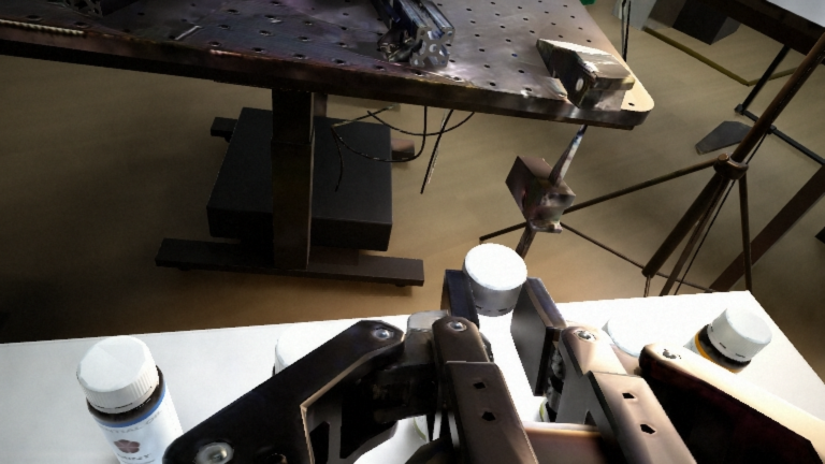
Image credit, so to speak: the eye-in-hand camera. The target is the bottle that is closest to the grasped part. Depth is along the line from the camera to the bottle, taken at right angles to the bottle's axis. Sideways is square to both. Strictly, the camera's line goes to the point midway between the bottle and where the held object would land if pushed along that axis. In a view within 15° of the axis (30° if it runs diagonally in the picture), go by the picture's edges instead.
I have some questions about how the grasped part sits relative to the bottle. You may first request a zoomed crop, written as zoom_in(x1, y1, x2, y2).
zoom_in(420, 260, 560, 400)
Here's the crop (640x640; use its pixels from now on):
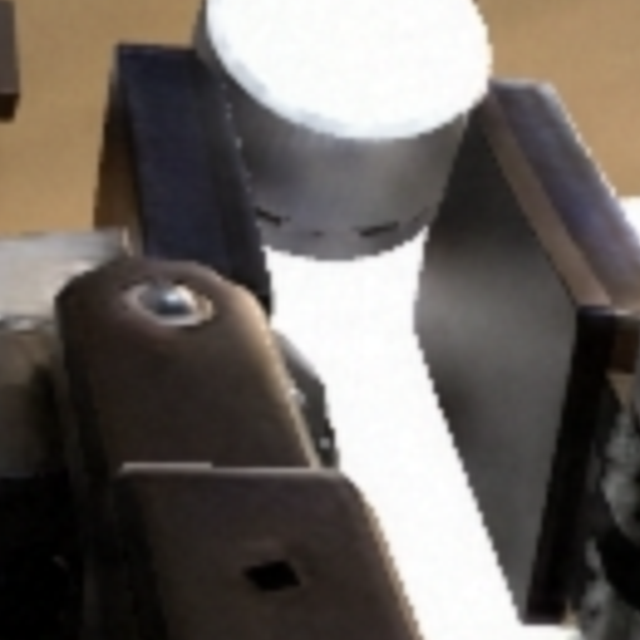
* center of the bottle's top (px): (238, 393)
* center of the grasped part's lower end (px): (310, 146)
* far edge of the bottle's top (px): (269, 325)
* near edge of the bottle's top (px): (206, 465)
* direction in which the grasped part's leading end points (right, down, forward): [-0.09, 0.70, 0.71]
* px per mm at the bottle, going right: 11.8
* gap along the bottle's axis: 35 mm
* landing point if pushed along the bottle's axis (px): (198, 396)
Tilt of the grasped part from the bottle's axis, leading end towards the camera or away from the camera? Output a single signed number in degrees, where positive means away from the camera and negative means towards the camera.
2
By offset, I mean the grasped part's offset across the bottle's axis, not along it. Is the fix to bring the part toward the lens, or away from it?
Away from the lens, 2 mm.
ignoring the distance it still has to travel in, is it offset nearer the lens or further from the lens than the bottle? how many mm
nearer the lens, 2 mm
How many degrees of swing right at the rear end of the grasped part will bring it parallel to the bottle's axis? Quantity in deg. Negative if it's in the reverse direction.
4
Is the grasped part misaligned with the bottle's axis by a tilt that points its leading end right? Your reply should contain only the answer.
yes
